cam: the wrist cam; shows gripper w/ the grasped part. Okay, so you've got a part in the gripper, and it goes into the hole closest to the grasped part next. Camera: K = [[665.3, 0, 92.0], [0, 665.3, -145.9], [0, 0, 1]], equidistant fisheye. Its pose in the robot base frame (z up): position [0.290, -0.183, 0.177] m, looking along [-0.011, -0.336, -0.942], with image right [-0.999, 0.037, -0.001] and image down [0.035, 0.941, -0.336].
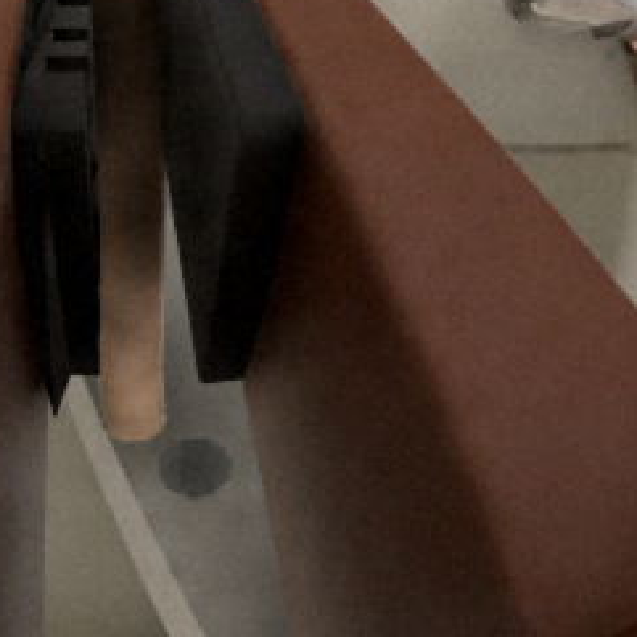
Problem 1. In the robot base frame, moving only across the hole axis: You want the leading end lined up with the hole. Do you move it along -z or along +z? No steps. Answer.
+z
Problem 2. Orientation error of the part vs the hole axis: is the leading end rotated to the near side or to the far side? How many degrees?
near side, 15°
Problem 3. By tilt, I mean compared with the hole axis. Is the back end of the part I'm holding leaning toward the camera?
No.
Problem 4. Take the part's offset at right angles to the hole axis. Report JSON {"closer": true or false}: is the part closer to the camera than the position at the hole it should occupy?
{"closer": false}
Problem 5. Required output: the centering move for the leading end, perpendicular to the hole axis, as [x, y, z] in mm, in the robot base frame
[-7.2, 2.1, 3.7]
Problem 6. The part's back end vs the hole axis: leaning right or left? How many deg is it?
left, 3°
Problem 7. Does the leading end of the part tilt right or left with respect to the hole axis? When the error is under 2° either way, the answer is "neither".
right
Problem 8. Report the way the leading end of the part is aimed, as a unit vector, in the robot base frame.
[0.00, 0.97, -0.25]
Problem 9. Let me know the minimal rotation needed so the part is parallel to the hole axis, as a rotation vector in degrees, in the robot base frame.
[-15, 0, 0]
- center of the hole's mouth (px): x=195, y=467
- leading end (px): x=134, y=422
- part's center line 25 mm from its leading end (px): x=130, y=258
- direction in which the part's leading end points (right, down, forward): [0.04, 0.99, -0.09]
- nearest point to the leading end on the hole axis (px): x=199, y=445
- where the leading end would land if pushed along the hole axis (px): x=133, y=445
